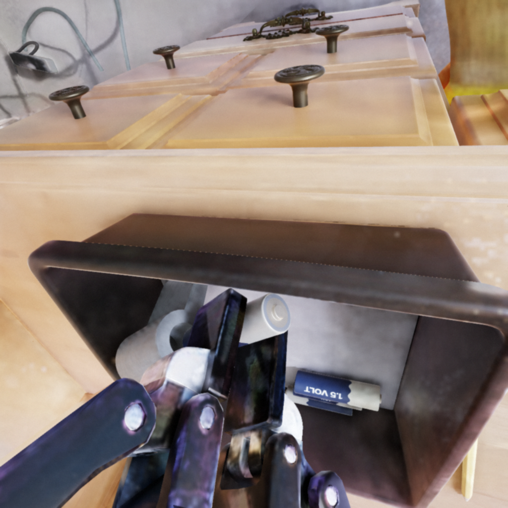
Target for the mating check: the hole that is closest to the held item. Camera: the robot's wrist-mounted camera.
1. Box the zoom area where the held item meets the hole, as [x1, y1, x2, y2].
[140, 270, 310, 440]
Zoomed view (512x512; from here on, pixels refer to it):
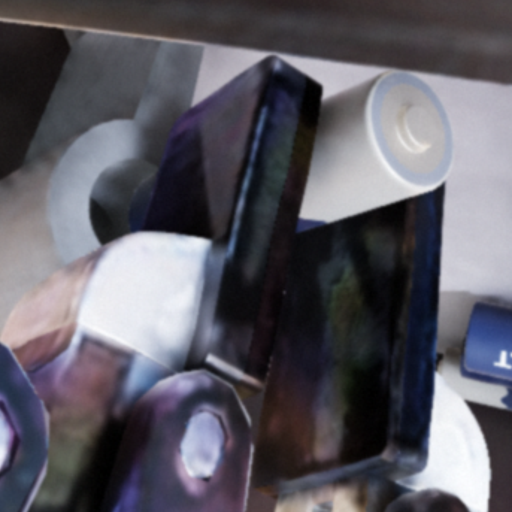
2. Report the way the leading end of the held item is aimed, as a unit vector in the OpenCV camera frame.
[-0.67, 0.38, 0.64]
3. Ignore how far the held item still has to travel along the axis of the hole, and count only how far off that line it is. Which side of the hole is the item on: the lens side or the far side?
the far side
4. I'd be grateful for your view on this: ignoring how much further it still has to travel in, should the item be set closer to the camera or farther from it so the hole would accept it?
closer
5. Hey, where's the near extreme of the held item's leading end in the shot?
(130, 238)
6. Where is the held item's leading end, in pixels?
(169, 220)
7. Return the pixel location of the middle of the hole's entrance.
(136, 210)
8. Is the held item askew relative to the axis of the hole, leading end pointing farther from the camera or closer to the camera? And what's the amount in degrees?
closer, 0.1°
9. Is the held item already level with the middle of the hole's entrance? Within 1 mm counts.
yes
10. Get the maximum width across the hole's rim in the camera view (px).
108 px
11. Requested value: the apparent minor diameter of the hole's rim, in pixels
91 px
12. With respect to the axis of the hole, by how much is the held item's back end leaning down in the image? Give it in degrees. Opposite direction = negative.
+1.4
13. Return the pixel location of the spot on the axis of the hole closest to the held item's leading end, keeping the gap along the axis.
(140, 209)
